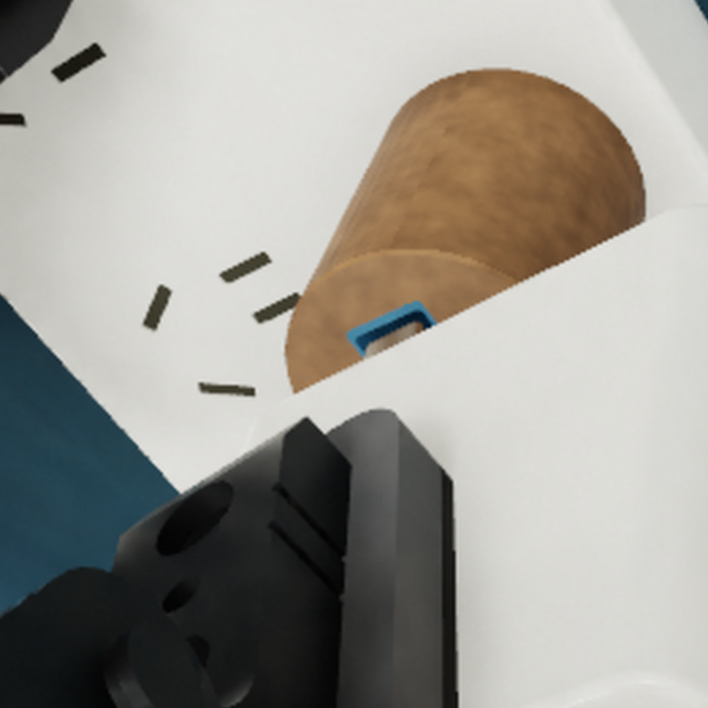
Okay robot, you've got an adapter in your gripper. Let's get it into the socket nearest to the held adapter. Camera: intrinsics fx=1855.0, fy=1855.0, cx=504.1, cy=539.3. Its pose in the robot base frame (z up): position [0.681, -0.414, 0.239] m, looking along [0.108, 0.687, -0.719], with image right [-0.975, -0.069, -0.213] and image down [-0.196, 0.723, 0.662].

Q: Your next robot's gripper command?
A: Tilt the adapter's tail end 4° to the left, pivoting on its leading end. Shift the adapter 0.41 cm further from the camera. Then slide it straight in.
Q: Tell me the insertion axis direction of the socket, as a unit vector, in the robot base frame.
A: [0.00, 0.00, -1.00]
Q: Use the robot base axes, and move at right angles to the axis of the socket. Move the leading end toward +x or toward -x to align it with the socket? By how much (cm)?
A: +x, 0.11 cm
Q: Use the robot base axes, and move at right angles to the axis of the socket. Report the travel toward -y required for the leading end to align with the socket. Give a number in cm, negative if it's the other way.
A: -0.40
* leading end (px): (435, 383)
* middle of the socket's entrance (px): (433, 384)
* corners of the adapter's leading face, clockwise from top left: (365, 343), (418, 317), (504, 422), (452, 445)
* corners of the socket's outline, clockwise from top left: (353, 338), (420, 308), (513, 430), (446, 456)
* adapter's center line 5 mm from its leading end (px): (427, 416)
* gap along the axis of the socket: 0.46 cm
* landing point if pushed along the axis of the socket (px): (447, 355)
